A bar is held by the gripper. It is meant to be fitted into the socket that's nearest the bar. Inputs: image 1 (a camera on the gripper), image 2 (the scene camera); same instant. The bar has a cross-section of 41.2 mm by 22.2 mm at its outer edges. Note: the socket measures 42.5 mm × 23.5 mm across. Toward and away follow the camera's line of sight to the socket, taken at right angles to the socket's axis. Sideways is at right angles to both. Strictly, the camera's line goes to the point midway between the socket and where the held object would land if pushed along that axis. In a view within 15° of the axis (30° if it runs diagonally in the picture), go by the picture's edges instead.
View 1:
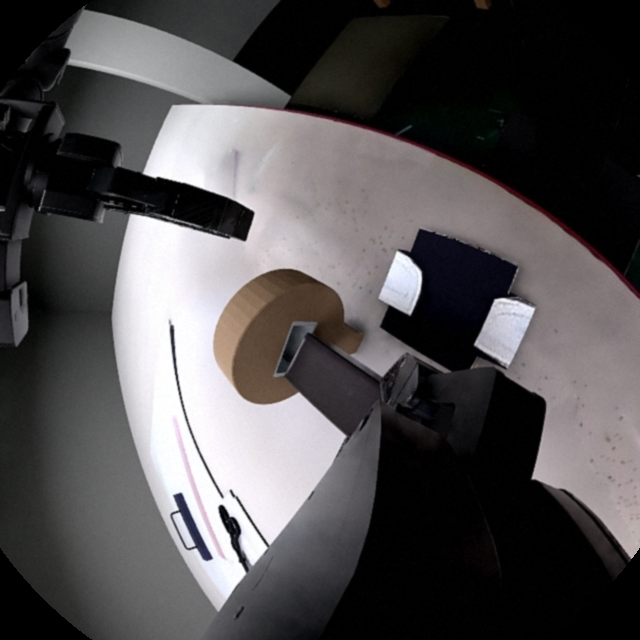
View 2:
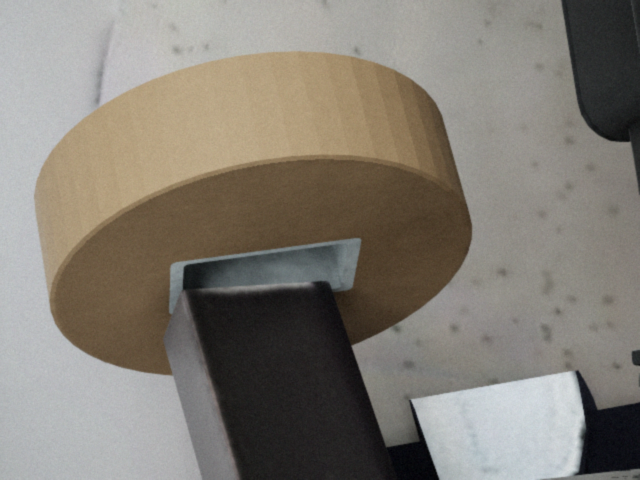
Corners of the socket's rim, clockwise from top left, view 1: (293, 325), (315, 325), (297, 370), (275, 373)
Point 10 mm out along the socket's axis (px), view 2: (271, 310)
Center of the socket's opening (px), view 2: (264, 276)
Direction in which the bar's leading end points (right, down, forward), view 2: [-0.27, -0.78, 0.56]
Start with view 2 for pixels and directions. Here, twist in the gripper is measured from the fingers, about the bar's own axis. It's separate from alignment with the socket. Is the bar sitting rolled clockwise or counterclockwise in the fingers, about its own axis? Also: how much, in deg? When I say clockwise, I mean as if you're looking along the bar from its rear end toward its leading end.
0°
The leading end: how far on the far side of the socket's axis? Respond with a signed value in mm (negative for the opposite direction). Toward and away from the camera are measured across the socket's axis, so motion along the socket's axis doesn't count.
7.8
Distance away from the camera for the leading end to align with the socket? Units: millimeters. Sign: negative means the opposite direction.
-7.8
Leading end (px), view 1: (304, 357)
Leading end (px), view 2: (245, 308)
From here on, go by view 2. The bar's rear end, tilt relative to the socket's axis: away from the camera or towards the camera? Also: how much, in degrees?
Towards, 5°
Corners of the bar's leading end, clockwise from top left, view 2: (179, 287), (330, 278), (307, 328), (161, 338)
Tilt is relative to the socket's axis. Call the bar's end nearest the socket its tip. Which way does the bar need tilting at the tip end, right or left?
Right
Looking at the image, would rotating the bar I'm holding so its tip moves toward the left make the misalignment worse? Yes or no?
Yes
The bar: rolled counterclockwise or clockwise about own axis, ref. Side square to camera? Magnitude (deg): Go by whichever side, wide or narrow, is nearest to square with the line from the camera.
Clockwise, 24°
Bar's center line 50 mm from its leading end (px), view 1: (346, 391)
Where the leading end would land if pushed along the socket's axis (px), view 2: (242, 295)
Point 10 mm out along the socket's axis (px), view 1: (303, 356)
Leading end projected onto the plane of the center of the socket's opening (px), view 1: (301, 354)
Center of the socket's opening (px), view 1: (295, 349)
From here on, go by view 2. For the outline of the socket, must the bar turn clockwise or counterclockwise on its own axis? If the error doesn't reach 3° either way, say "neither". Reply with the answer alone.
Counterclockwise
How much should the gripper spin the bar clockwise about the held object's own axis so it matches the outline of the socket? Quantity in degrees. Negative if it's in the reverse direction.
-13
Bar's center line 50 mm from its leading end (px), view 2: (296, 471)
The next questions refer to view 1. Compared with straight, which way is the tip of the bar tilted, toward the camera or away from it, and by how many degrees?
Away from the camera, 7°
